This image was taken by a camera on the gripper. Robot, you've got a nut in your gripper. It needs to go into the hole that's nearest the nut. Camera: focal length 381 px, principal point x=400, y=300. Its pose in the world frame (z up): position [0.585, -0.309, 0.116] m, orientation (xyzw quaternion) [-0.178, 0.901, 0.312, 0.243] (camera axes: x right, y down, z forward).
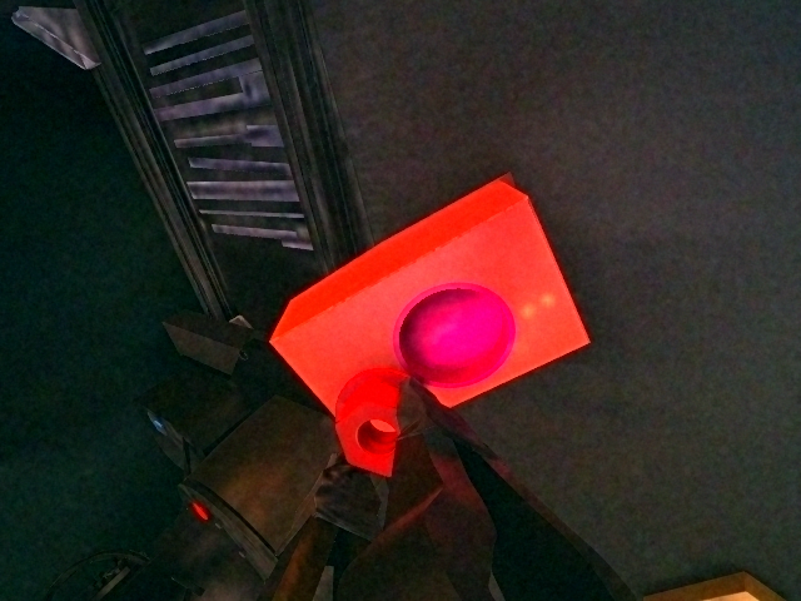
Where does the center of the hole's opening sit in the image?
x=454, y=338
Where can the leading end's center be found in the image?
x=386, y=414
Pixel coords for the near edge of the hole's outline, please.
x=450, y=289
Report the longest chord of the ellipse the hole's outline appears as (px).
111 px
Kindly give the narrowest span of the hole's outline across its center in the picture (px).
93 px
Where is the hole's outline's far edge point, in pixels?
x=457, y=382
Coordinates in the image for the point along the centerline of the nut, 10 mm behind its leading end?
x=380, y=431
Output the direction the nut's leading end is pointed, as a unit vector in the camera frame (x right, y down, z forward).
[0.17, -0.24, 0.95]
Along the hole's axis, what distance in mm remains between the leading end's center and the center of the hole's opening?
13.6 mm
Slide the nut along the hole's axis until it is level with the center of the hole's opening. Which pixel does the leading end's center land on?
x=386, y=388
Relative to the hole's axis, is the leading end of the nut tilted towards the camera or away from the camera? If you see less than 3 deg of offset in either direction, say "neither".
Away
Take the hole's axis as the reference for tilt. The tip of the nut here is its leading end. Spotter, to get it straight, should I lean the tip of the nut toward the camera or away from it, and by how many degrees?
Toward the camera, 13°
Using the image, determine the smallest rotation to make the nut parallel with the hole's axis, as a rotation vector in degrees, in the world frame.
[-6, -13, -8]
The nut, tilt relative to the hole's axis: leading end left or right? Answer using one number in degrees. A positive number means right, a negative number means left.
10
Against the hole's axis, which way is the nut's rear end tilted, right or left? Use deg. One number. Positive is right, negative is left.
-10
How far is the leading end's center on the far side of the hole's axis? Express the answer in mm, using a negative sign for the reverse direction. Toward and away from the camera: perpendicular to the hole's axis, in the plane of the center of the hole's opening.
17.5
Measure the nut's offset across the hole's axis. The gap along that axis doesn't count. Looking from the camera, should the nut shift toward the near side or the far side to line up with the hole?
Near side
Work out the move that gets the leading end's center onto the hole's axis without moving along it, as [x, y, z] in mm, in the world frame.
[-13.1, -23.6, -16.4]
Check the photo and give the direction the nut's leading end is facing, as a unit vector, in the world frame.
[0.29, 0.41, -0.86]
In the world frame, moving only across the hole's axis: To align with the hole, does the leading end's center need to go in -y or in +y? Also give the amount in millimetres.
-y, 23.6 mm
